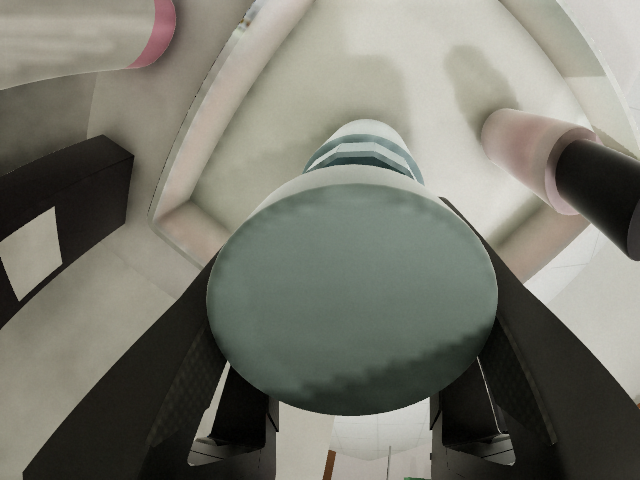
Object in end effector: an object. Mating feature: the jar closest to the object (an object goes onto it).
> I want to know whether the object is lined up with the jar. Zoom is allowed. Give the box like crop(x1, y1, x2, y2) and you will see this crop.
crop(180, 60, 520, 400)
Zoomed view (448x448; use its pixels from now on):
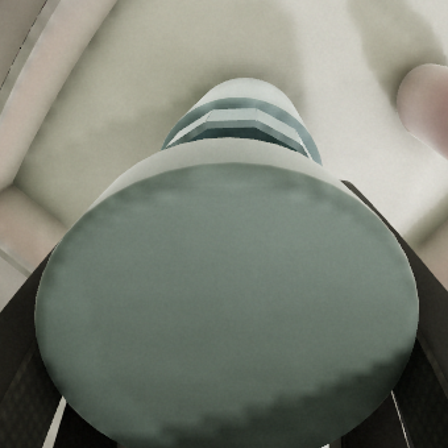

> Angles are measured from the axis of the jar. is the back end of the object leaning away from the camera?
no

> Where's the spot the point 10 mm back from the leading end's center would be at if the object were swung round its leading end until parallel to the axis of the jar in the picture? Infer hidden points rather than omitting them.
(217, 342)

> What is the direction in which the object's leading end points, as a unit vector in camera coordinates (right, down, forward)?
[0.08, -0.41, 0.91]

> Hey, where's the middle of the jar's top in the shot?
(235, 207)

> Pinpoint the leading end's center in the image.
(226, 290)

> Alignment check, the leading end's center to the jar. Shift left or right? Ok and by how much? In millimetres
0.5 mm left

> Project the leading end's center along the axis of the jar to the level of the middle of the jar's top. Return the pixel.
(237, 208)

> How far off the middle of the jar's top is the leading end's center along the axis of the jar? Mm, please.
26.6 mm

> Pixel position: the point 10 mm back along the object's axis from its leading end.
(227, 337)
